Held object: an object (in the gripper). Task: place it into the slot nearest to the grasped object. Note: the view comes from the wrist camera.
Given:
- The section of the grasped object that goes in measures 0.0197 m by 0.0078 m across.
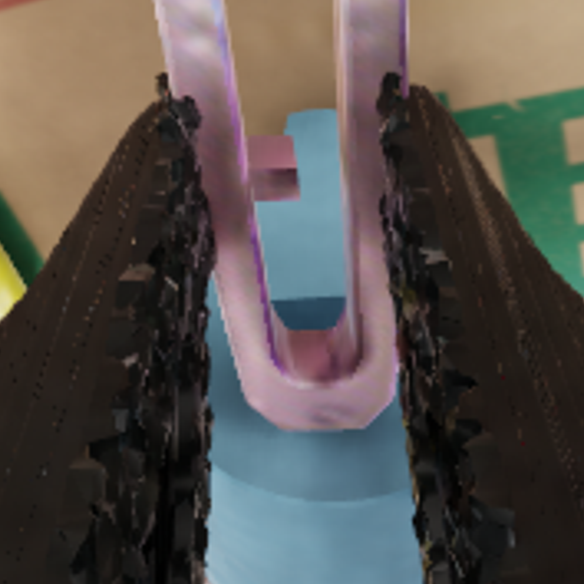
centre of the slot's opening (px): x=334, y=324
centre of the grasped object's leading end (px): x=319, y=404
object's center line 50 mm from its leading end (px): x=291, y=109
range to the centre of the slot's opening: 16.4 cm
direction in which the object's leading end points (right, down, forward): [0.06, 0.73, 0.68]
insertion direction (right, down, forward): [0.04, 0.72, 0.70]
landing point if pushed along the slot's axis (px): x=319, y=405
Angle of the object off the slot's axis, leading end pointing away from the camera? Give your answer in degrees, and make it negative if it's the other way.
-1
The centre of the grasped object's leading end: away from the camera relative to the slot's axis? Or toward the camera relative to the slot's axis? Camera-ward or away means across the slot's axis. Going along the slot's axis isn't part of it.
toward
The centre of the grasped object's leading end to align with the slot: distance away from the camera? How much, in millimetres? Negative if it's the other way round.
11.4
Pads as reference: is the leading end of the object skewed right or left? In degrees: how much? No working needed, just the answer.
0°
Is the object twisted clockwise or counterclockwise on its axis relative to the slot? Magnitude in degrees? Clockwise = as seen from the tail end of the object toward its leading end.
clockwise, 2°
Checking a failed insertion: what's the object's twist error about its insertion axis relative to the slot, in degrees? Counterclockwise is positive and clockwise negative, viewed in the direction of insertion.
-2°
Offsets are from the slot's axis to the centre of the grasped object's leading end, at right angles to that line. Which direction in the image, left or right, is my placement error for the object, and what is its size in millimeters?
Left, 2.4 mm
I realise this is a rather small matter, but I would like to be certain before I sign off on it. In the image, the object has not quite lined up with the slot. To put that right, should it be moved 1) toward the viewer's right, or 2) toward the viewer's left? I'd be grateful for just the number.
1
